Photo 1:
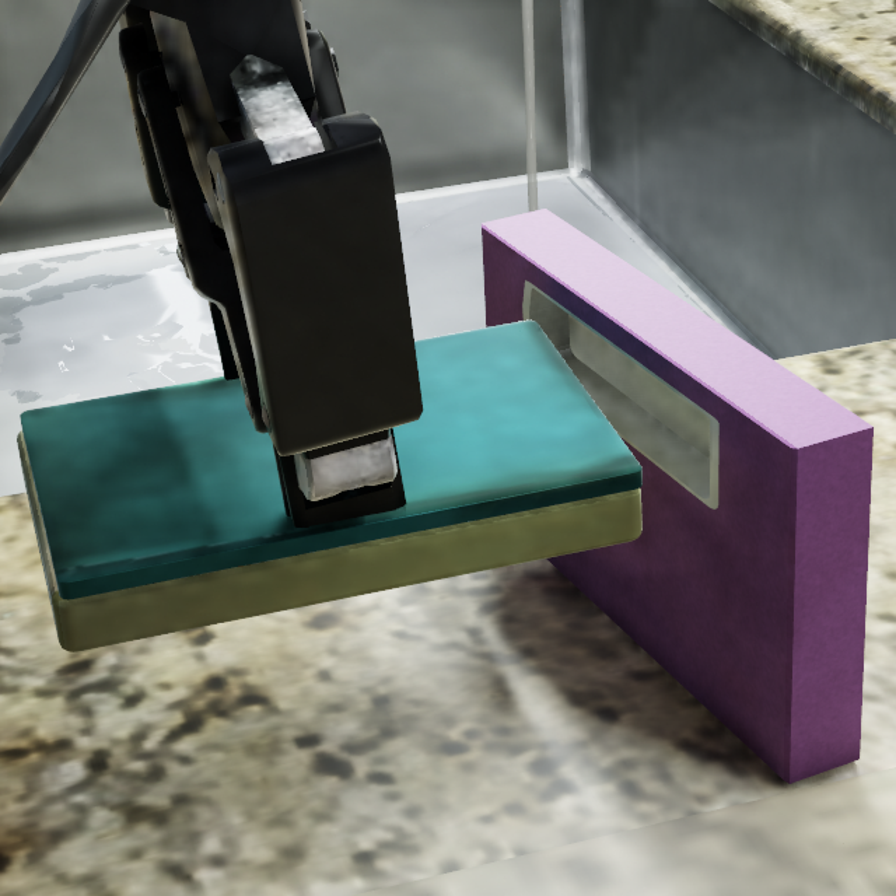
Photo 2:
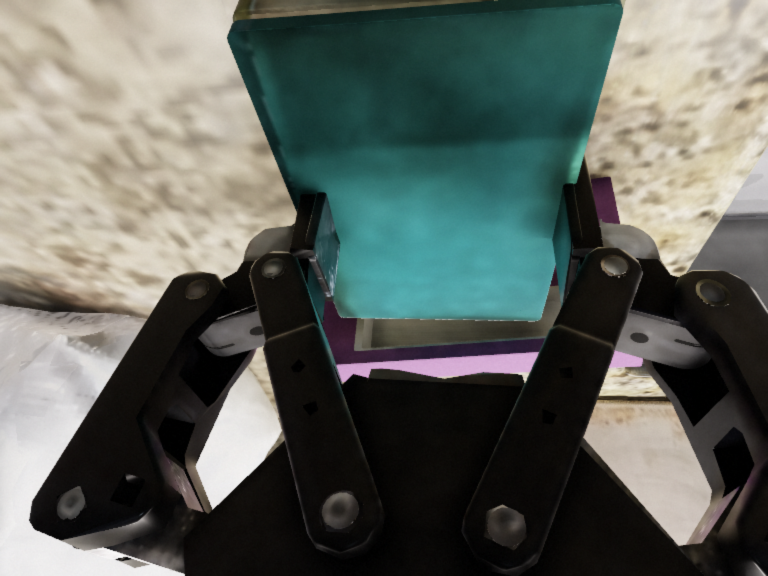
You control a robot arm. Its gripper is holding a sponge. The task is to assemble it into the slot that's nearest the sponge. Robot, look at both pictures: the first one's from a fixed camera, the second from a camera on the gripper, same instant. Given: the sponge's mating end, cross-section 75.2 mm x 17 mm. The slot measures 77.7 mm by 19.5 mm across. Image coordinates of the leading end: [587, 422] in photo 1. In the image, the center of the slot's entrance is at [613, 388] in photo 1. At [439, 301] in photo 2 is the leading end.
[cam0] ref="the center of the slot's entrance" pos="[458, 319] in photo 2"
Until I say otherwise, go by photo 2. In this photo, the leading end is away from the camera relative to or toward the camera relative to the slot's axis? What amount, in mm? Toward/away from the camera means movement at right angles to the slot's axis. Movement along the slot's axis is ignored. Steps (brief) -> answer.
Photo 2: leading end at [439, 301], slot at [458, 319]
Photo 1: leading end at [587, 422], slot at [613, 388]
Let g be the gap along the axis, d the offset away from photo 2's camera, and s the offset to the right in photo 2
s ≈ -3.8 mm
In photo 2 it looks 8.9 mm out along the axis: 0.49 g + 0.87 d + 0.02 s = 8.9
In photo 1 it looks 7.3 mm out along the axis: 0.9 g + 0.07 d + 0.43 s = 7.3
Solving: g = 9.5 mm, d = 4.9 mm
=> 4.9 mm away

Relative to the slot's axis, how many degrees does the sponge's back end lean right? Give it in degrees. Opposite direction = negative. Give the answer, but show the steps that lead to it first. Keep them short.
Leading end at [439, 301]
50 mm back along its center line: [433, 214]
If it were straight, that would be at [402, 220]
The difference has a component of 30.4 px right
At about 3.38 px/mm, that's 30.4 / 3.38 = 9.0 mm
Its back end leans asin(9.0 / 50) = 10° that way, so its leading end points left
=> 10

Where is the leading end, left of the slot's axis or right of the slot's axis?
Left

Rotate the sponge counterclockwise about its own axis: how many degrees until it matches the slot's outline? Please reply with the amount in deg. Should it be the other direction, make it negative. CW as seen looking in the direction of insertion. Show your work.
Across its leading end, its midline runs from [343, 300] to [541, 302]
Matched to the slot, that would run from [342, 301] to [541, 300]
So it's rolled about 1° clockwise
=> 1
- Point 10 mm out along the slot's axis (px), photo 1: [572, 399]
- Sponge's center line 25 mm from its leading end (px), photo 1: [473, 443]
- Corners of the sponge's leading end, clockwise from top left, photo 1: [533, 316], [645, 468], [647, 541], [536, 382]
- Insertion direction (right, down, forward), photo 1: [0.90, -0.24, 0.36]
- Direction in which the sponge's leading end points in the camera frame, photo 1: [0.96, -0.18, 0.20]
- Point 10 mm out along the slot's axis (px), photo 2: [453, 306]
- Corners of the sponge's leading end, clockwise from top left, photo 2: [345, 282], [539, 283], [542, 322], [340, 318]
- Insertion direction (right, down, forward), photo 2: [0.31, 0.50, 0.81]
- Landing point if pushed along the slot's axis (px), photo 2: [444, 312]
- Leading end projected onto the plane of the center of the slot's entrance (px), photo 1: [626, 411]

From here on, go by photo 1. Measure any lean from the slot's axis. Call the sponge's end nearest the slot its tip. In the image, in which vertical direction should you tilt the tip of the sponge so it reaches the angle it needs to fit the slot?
Up

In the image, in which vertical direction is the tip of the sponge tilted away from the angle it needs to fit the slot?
Down
